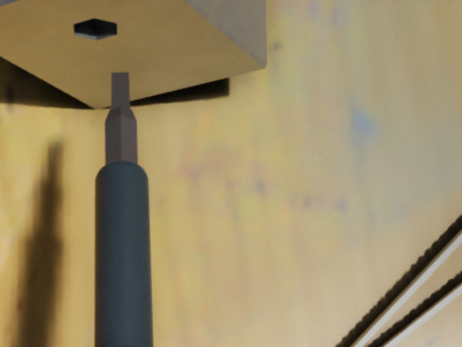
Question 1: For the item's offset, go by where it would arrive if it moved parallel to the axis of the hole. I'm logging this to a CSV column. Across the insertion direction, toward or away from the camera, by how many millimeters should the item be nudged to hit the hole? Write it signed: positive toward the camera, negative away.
-3
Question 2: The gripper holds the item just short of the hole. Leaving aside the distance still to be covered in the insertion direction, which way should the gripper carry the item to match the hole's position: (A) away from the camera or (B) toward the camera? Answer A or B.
A
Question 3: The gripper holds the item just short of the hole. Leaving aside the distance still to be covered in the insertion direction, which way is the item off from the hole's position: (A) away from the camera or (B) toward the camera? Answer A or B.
B
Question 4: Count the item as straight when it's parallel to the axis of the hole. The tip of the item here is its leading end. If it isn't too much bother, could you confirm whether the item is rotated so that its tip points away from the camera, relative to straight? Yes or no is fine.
Yes
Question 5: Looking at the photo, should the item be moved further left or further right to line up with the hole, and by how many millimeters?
Further left, 3 mm
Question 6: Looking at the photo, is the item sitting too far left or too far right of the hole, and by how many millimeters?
Too far right, 3 mm
